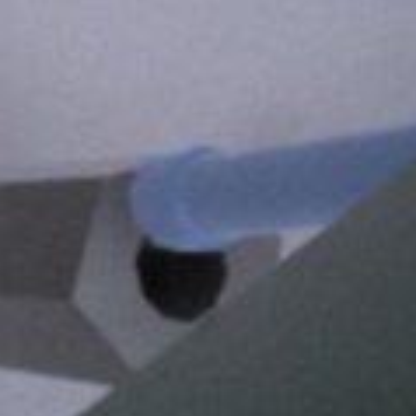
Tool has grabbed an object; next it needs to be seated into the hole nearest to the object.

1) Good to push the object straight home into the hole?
No. Swing the object's tail end 5° farther from the camera, pivoting on its leading end. Move the object 5 mm down in the image and 3 mm farther from the camera. Then push it straight in.
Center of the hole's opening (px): (180, 269)
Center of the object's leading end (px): (168, 202)
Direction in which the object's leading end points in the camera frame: [-0.36, 0.07, 0.93]
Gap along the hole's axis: 4 mm
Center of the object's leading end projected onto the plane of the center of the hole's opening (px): (142, 203)
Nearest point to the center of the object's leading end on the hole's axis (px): (207, 270)
